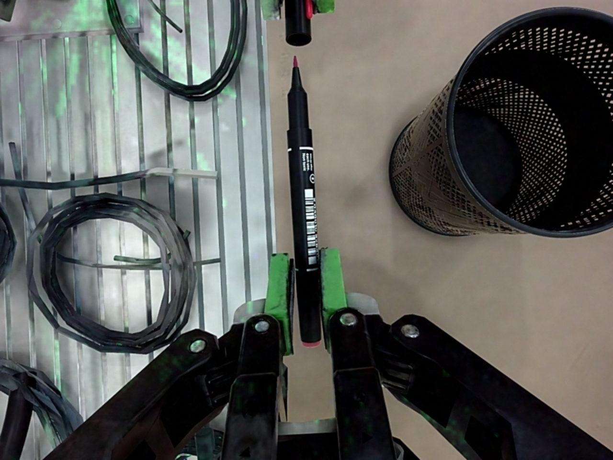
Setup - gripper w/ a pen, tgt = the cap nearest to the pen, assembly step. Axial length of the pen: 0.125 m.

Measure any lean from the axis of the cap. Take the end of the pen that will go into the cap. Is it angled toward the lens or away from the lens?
Toward the lens

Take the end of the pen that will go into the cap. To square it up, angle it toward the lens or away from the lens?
Away from the lens

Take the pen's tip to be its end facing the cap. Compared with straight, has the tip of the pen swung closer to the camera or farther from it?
closer

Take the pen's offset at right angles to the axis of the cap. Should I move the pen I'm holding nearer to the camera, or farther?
I should move it nearer.

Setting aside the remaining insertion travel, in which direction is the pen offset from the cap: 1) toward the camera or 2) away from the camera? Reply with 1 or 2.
2

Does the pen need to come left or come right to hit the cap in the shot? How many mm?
Right, 2 mm

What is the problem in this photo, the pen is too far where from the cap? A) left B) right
A

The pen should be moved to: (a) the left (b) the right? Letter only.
b
